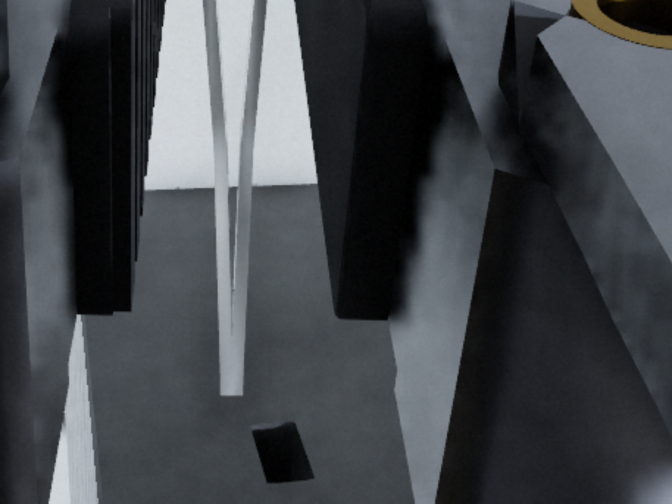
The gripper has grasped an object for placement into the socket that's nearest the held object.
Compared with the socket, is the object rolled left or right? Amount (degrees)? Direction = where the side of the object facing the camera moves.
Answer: left, 12 degrees

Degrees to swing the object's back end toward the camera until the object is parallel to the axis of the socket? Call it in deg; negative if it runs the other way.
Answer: +5

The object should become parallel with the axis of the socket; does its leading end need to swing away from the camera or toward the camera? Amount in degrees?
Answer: away, 5 degrees

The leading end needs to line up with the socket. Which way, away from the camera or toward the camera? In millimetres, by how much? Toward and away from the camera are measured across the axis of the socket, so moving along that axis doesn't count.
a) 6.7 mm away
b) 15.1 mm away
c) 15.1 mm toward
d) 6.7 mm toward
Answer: d

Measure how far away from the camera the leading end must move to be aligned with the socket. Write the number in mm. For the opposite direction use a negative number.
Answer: -6.7

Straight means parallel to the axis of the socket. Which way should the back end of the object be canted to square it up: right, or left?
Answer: It should be canted right.

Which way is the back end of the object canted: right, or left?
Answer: It's canted left.
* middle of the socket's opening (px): (281, 451)
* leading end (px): (231, 380)
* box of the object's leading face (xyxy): [220, 363, 243, 397]
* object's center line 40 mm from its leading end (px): (234, 48)
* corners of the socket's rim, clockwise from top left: (249, 424), (294, 420), (315, 479), (267, 484)
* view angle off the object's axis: 57 degrees
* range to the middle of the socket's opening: 12.8 cm
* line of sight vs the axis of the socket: 49 degrees
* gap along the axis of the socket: 3.2 mm
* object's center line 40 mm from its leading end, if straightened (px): (256, 60)
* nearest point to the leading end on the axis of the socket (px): (283, 426)
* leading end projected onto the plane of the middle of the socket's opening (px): (229, 403)
